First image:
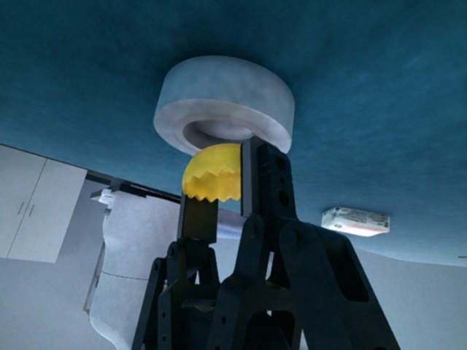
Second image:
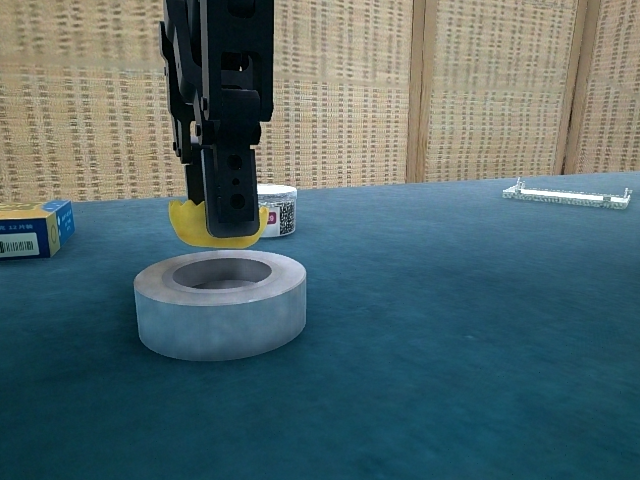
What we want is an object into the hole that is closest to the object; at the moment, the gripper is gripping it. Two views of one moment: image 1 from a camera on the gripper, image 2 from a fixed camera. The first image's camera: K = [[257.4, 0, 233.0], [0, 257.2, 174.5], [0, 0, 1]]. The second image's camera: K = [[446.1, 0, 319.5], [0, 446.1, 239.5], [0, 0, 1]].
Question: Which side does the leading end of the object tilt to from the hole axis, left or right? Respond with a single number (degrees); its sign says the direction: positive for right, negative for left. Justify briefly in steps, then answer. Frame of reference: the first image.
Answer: Leading end at [225, 154]
20 mm back along its center line: [228, 188]
If it were straight, that would be at [218, 189]
The difference has a component of 8.9 px right
At about 1.89 px/mm, that's 8.9 / 1.89 = 4.7 mm
Its rear end leans asin(4.7 / 20) = 14° that way, so its leading end points left
Answer: -14
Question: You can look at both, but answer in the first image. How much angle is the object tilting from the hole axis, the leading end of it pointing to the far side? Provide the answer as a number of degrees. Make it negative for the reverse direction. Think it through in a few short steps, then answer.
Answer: Leading end at [225, 154]
20 mm back along its center line: [228, 188]
If it were straight, that would be at [218, 189]
The difference has a component of 0.9 px to the near side
At about 0.47 px/mm, that's 0.9 / 0.47 = 1.9 mm
Its rear end leans asin(1.9 / 20) = 5° that way, so its leading end points to the far side
Answer: 5
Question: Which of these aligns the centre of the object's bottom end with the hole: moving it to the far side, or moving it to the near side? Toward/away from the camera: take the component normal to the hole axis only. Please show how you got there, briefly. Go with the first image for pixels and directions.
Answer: The first image: leading end at [225, 154], hole at [221, 140]
The second image: leading end at [217, 246], hole at [223, 272]
Let g be the gap along the axis, d the offset away from the first image's camera, and s the offset to the right in the first image
s ≈ 3.2 mm
In the first image it looks 7.4 mm out along the axis: 0.91 g + 0.42 d = 7.4
In the second image it looks -2.0 mm across the axis (right is positive): 0.7 d + 0.71 s = -2.0
Solving: g = 10.9 mm, d = -6.1 mm
Answer: far side
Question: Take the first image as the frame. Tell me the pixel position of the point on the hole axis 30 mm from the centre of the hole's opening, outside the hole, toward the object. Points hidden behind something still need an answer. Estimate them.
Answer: [212, 189]
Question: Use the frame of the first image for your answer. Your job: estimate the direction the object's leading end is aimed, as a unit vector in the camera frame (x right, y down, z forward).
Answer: [-0.09, -0.92, 0.37]
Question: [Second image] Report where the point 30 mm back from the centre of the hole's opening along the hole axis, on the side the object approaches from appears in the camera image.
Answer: [220, 210]
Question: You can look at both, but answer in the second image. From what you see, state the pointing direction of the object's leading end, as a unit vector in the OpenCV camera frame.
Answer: [-0.06, 1.00, 0.00]
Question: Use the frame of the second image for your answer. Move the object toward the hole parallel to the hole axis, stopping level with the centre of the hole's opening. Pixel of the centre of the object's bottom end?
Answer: [218, 268]
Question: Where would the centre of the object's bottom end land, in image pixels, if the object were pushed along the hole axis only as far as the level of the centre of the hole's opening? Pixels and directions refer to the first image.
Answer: [228, 137]
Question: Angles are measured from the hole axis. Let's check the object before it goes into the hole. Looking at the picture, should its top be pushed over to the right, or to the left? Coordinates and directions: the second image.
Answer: Left
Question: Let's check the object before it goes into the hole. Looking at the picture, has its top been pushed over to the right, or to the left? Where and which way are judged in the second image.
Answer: Right
